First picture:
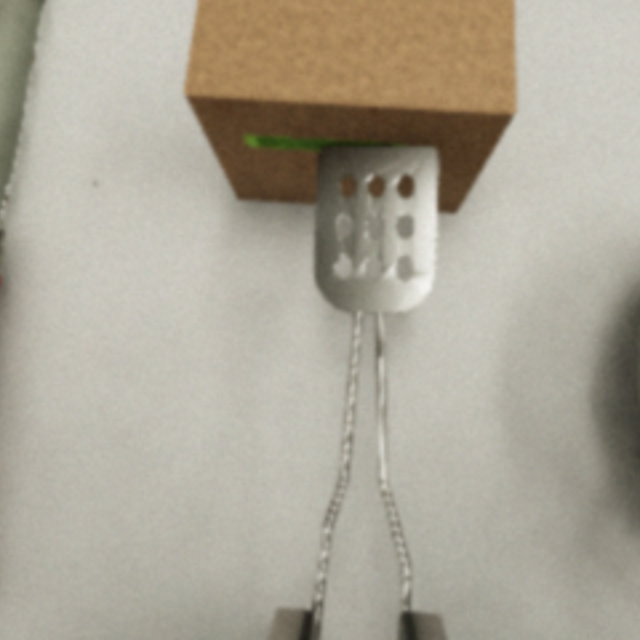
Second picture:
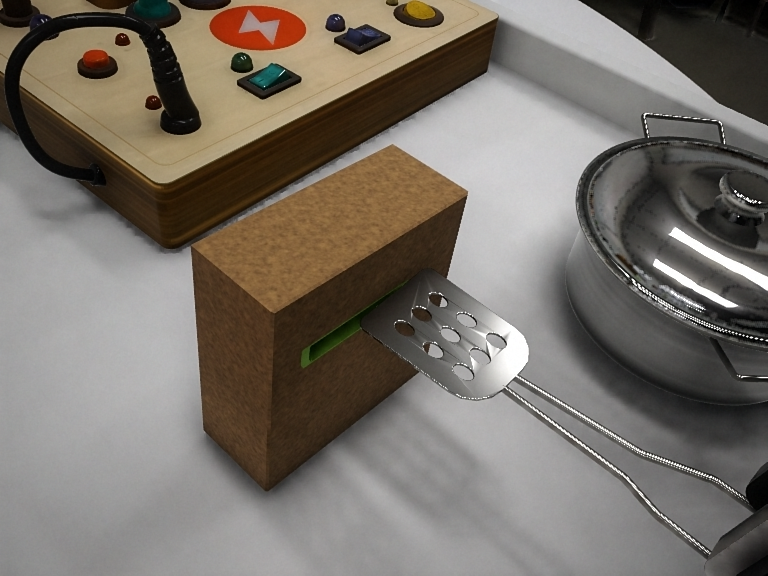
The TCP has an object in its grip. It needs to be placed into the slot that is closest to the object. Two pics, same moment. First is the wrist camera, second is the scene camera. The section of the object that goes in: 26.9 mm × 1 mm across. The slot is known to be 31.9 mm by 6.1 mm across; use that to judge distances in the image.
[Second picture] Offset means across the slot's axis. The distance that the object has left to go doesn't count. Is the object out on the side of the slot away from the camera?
Yes

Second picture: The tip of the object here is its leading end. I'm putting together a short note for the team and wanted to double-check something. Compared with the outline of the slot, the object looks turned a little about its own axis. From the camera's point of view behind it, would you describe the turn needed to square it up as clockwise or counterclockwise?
Clockwise

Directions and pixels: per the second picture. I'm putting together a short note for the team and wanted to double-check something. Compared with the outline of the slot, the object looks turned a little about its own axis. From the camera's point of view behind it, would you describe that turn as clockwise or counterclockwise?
Counterclockwise

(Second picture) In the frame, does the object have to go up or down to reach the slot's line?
It has to go down in the frame.

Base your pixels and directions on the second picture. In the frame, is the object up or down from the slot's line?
It's up from the line in the frame.
